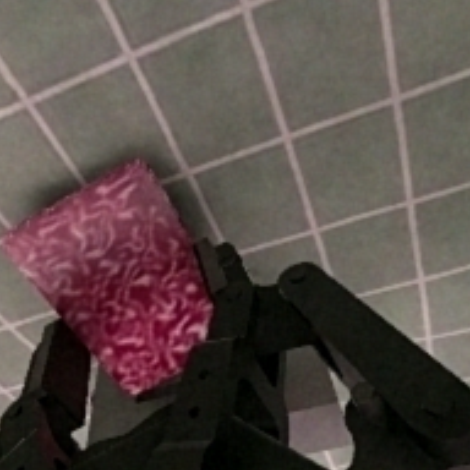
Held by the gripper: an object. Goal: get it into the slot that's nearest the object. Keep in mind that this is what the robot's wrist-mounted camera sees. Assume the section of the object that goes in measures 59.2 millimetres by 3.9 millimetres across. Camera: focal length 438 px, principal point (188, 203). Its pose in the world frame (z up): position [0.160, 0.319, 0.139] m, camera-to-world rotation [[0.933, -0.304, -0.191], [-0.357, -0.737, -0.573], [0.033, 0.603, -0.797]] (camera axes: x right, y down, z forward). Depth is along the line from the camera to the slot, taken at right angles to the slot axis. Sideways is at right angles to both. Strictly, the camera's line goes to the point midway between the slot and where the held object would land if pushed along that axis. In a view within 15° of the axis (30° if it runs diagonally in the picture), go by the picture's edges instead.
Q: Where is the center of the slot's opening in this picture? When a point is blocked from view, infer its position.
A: (200, 382)
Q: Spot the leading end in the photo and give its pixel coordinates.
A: (188, 364)
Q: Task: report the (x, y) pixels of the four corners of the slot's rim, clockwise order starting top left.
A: (136, 392), (267, 360), (270, 372), (135, 403)
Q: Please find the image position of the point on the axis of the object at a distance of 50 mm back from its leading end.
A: (126, 278)
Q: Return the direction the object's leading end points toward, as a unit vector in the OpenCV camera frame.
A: [0.48, 0.79, 0.38]
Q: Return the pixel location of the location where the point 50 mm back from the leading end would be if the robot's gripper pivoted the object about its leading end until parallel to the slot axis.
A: (138, 291)
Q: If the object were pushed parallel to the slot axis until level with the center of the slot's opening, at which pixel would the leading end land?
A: (194, 372)
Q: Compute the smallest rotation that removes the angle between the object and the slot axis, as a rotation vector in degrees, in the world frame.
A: [11, 0, -8]
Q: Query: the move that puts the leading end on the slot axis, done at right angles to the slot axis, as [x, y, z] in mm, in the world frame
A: [2.4, 0.0, 5.2]
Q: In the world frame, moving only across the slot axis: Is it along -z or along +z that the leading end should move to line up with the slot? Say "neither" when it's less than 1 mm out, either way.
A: +z
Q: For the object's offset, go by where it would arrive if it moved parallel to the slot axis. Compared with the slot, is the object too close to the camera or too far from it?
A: Too far
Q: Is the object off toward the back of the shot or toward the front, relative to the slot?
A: Toward the back
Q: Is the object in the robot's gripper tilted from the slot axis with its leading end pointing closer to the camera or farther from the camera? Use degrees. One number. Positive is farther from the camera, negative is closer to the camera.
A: -14
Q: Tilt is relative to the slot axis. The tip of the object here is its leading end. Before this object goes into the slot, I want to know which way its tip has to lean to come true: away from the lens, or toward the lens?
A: Away from the lens
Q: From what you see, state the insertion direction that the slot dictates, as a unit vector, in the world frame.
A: [0.00, -1.00, 0.00]
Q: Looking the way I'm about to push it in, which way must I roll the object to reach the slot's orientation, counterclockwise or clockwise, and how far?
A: Clockwise, 12°.
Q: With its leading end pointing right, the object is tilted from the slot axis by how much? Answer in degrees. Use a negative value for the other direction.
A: +1
